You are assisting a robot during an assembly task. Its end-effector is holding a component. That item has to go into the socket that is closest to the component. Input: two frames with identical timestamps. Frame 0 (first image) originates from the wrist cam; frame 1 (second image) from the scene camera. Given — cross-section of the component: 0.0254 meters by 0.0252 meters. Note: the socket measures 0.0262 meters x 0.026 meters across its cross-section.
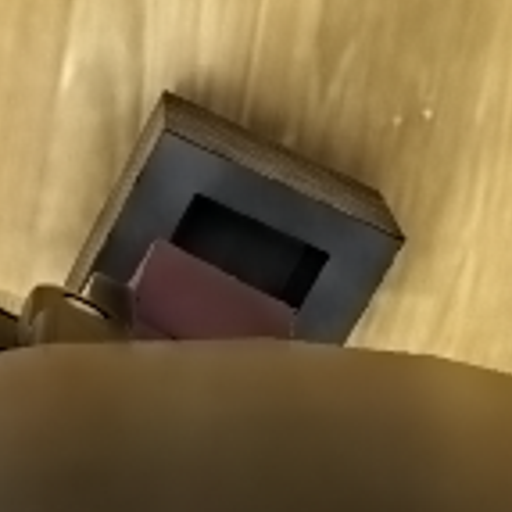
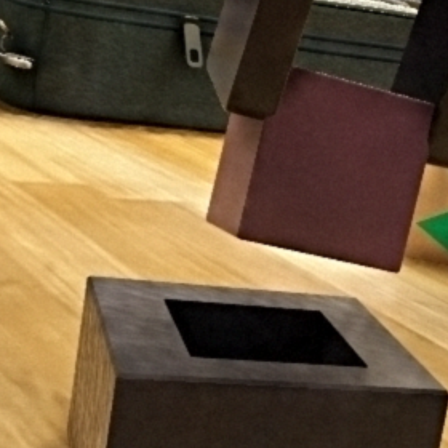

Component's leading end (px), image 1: (190, 329)
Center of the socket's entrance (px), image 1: (229, 286)
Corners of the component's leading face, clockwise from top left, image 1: (157, 234), (296, 308), (222, 416), (89, 347)
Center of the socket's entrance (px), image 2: (261, 331)
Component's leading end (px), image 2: (298, 246)
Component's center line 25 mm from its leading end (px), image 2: (335, 89)
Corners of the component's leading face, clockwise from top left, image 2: (204, 221), (349, 253), (400, 274), (236, 238)
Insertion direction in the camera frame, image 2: [-0.18, 0.96, 0.20]
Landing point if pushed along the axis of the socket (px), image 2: (285, 322)
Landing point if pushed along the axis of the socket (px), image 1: (189, 299)
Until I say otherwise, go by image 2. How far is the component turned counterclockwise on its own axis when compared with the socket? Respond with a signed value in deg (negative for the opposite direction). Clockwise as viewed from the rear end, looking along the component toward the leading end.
-1.5
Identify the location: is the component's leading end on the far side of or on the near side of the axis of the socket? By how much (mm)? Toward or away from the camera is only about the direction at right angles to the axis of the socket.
Far side, 6.5 mm
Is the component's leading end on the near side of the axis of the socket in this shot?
No
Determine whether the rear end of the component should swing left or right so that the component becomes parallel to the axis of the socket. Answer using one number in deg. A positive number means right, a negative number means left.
-3.8
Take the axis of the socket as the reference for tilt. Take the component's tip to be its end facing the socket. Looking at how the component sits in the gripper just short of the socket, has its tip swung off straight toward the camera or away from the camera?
Its tip has swung 9.9° toward the camera.
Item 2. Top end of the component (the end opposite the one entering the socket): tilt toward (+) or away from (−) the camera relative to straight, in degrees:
-9.9°
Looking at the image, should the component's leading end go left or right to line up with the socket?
Left
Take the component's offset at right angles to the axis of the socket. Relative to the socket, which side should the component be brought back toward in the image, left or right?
Left
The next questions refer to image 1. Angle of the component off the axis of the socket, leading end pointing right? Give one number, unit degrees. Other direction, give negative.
9.9
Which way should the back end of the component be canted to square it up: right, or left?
It should be canted right.
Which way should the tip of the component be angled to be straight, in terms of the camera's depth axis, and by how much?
Away from the camera, 3.8°
